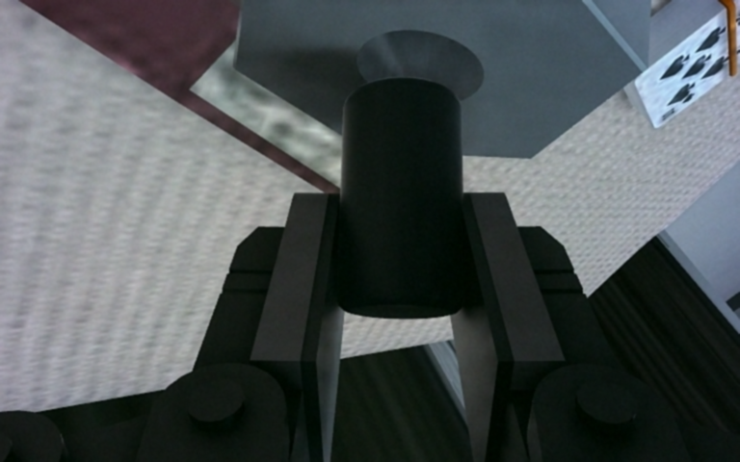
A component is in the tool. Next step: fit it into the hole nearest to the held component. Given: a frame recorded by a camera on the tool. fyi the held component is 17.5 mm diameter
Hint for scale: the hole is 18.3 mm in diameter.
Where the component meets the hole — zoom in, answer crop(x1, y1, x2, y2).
crop(210, 0, 660, 450)
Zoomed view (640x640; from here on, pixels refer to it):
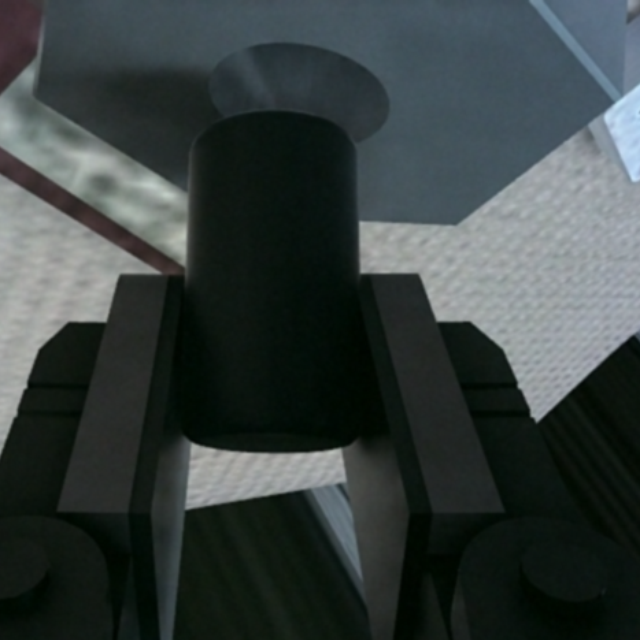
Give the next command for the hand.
Swing the component's tail end 9° left and 4° towards the camera, pivoting on its leading end. Move the component 2 mm right and 5 mm towards the camera. Then slide it straight in.
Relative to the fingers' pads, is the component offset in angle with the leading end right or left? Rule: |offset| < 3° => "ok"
ok
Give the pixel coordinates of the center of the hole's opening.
[298, 100]
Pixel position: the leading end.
[273, 143]
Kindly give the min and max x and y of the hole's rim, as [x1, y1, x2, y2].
[208, 43, 389, 149]
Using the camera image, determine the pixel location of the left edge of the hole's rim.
[208, 84]
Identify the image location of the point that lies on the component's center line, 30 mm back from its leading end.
[270, 427]
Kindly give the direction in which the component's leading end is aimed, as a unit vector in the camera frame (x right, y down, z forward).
[0.02, -0.97, 0.26]
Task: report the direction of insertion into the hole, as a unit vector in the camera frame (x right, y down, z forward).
[0.18, -0.93, 0.32]
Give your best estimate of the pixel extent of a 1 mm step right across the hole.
9.9
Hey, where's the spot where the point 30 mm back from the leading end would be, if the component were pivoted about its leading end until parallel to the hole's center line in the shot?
[221, 417]
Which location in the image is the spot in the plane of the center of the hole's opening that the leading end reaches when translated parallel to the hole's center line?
[277, 124]
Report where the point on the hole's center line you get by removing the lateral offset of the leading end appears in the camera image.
[294, 121]
